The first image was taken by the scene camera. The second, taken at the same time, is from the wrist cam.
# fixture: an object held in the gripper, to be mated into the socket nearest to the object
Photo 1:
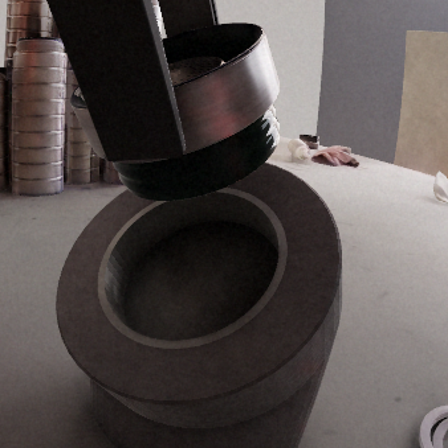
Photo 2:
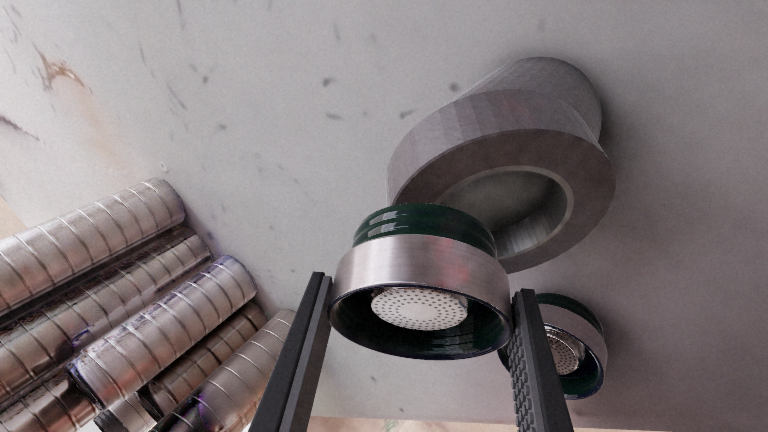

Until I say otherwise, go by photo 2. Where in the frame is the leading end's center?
(423, 246)
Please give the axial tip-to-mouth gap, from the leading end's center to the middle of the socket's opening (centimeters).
1.51 cm
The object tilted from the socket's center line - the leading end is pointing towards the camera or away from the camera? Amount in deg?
Towards, 1°
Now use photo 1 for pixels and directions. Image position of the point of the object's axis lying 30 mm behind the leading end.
(171, 77)
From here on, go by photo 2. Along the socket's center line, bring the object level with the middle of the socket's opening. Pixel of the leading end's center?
(419, 219)
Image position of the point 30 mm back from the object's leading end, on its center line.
(418, 311)
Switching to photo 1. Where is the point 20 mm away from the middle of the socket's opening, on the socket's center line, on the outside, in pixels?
(168, 218)
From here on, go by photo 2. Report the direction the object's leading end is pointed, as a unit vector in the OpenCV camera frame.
[0.12, -0.79, 0.61]
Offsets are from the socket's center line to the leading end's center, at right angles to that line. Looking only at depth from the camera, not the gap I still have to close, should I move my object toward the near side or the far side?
Toward the far side.
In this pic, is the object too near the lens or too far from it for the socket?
Too near
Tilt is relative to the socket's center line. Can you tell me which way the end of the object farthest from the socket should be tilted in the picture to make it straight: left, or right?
Right
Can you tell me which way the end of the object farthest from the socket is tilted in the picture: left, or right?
Left
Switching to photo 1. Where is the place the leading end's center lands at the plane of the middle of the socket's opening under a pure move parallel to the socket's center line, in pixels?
(210, 181)
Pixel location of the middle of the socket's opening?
(187, 257)
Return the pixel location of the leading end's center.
(199, 151)
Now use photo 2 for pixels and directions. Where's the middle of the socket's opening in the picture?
(497, 219)
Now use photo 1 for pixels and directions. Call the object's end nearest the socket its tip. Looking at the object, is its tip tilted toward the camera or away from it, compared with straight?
toward
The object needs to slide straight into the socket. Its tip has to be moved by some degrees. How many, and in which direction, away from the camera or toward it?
10 degrees, away from the camera.
